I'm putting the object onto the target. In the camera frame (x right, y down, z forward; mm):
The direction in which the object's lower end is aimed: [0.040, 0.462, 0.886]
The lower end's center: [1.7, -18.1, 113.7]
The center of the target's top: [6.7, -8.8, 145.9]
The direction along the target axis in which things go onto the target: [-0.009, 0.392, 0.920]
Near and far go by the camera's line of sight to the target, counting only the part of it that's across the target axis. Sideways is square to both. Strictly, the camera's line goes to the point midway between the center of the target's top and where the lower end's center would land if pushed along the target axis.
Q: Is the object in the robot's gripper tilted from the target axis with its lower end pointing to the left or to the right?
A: Right
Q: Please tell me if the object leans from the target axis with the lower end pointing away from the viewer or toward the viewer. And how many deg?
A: 4.2 degrees toward
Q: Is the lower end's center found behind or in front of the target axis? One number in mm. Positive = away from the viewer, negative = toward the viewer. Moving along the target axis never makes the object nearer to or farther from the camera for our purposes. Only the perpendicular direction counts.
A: -5
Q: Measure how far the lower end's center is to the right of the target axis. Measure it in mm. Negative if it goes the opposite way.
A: -5
